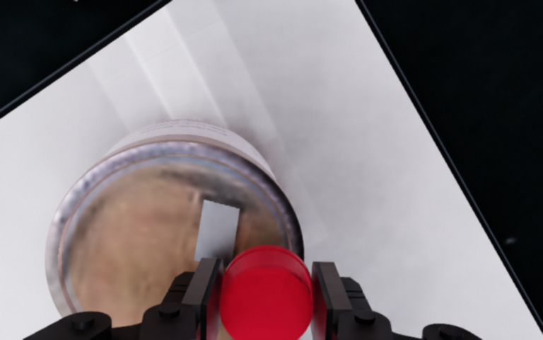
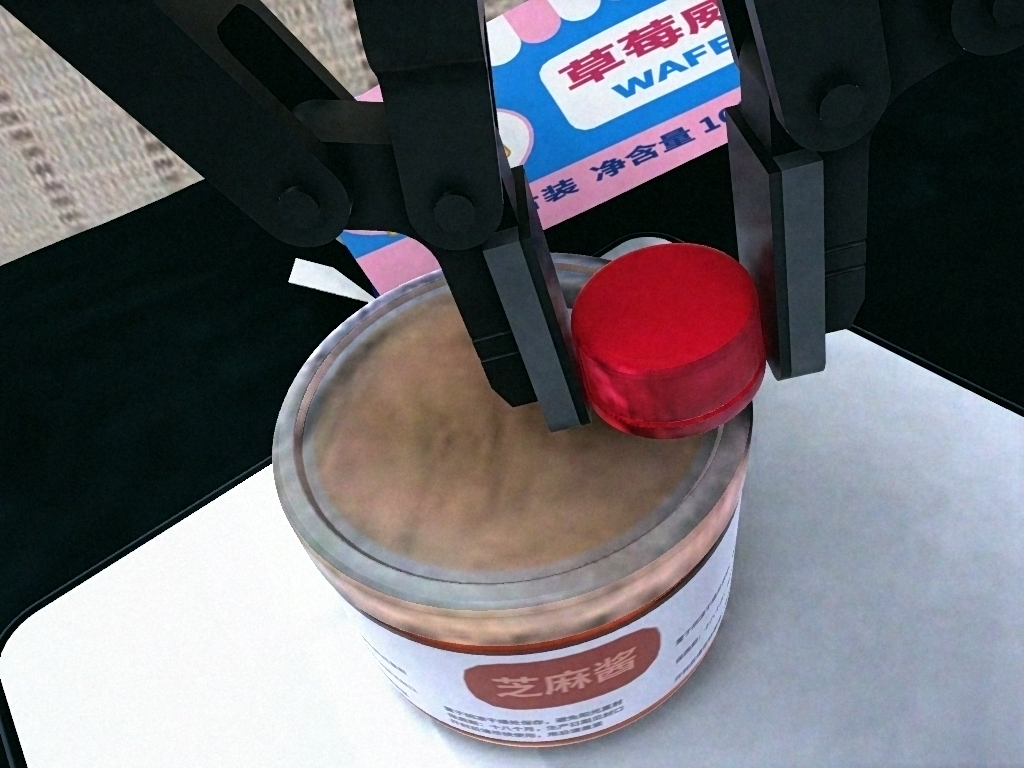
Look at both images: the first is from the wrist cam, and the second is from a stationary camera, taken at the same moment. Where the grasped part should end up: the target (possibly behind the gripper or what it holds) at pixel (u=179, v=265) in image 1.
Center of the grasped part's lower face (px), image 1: (266,287)
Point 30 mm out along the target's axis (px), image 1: (173,314)
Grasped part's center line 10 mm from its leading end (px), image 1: (266,302)
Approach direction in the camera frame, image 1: [-0.13, -0.25, 0.96]
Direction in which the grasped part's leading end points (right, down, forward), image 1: [0.01, -0.25, 0.97]
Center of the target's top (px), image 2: (505,395)
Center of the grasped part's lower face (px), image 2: (672,367)
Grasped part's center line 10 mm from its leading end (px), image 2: (664,324)
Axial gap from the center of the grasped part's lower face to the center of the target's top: 7 mm
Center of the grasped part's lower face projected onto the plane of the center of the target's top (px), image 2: (672,394)
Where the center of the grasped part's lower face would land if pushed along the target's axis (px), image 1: (264,277)
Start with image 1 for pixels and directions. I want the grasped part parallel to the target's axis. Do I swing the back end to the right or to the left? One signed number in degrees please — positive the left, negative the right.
-8
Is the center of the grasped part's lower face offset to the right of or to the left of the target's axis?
Right
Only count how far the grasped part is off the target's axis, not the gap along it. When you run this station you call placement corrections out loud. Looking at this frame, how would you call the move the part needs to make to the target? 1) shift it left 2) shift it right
1
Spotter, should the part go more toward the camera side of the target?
Yes
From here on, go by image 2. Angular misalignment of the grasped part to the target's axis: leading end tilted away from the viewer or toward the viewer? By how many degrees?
1 deg away
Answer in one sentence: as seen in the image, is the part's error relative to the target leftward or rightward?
Its error is rightward.
